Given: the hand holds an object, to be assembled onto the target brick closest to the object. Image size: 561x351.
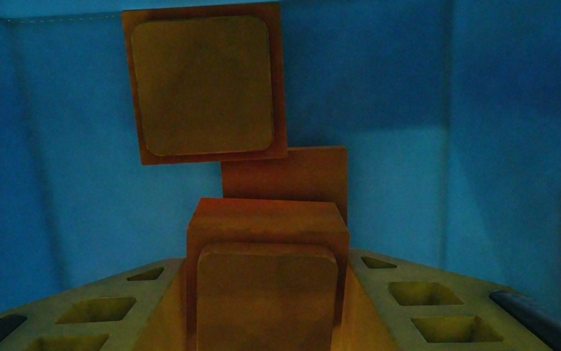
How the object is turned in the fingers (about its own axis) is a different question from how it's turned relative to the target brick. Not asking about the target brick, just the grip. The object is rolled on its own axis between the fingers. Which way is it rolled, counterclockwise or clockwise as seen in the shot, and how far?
Clockwise, 5°
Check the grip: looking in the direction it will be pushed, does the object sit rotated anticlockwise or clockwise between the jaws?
It sits rotated clockwise between the jaws.
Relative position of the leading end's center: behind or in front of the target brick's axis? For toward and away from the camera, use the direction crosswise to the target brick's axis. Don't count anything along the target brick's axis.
In front
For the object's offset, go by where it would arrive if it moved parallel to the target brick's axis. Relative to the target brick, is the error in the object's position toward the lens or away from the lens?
Toward the lens
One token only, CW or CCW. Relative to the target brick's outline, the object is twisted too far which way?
CW
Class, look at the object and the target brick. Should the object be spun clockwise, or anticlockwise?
anticlockwise
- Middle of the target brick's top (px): x=288, y=268
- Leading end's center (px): x=265, y=261
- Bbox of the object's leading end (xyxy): [199, 196, 335, 321]
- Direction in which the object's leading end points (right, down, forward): [-0.04, -0.25, 0.97]
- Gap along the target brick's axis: 9 mm
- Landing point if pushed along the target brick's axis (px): x=265, y=247
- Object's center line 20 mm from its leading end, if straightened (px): x=263, y=305
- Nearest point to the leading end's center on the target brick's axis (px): x=289, y=284
